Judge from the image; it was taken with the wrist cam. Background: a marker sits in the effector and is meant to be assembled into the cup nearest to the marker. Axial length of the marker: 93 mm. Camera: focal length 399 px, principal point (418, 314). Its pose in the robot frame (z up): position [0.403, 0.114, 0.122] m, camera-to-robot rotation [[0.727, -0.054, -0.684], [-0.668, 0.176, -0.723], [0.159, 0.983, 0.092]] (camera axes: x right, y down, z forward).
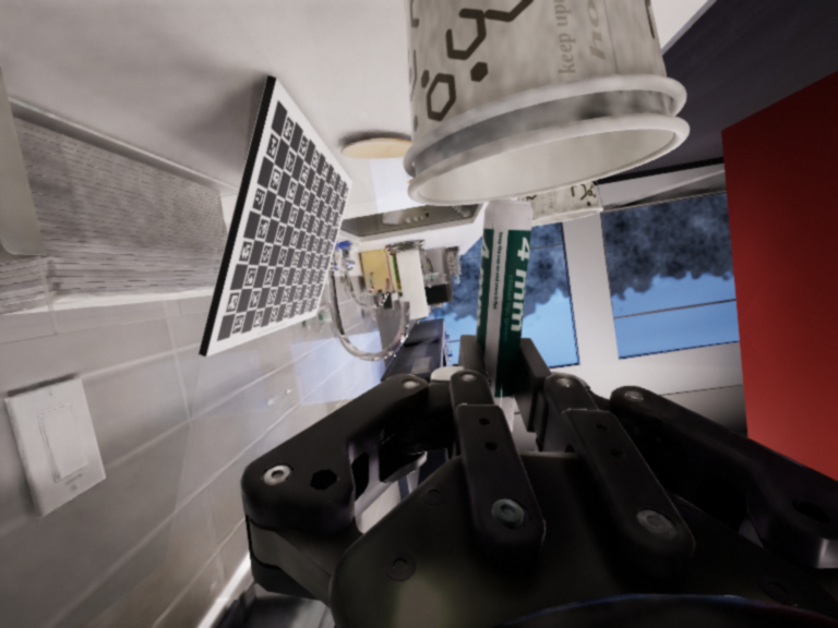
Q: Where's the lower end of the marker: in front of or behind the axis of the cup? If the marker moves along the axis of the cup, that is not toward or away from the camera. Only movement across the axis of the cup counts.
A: behind
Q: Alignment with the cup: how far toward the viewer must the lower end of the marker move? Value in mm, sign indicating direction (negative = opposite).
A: 4.9
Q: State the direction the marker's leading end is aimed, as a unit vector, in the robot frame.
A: [0.23, -0.03, -0.97]
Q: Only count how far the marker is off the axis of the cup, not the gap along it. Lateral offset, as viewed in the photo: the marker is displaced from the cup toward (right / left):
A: Left
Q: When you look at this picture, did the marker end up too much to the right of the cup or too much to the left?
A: left
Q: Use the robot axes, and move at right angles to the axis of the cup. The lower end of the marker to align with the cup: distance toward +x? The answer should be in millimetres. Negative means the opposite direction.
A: 11.0
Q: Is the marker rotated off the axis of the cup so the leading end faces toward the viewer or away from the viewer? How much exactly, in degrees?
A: 4° toward
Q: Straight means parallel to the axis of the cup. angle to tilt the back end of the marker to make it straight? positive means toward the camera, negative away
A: +4°
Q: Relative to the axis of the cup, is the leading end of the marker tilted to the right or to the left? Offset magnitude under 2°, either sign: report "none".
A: right
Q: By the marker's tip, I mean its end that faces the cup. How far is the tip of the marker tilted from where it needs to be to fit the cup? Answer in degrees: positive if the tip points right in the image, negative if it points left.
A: +13°
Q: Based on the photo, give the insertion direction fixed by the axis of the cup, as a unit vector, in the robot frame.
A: [0.00, 0.00, -1.00]
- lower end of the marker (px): (509, 201)
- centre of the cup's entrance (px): (534, 175)
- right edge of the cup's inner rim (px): (670, 146)
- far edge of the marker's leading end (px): (510, 202)
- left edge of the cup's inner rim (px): (420, 200)
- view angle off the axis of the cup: 79°
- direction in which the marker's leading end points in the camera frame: [0.03, -0.97, -0.22]
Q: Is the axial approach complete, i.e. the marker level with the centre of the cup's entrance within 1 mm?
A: no
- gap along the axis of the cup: 6.0 mm
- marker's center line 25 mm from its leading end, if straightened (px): (518, 268)
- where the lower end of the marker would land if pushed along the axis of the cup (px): (507, 184)
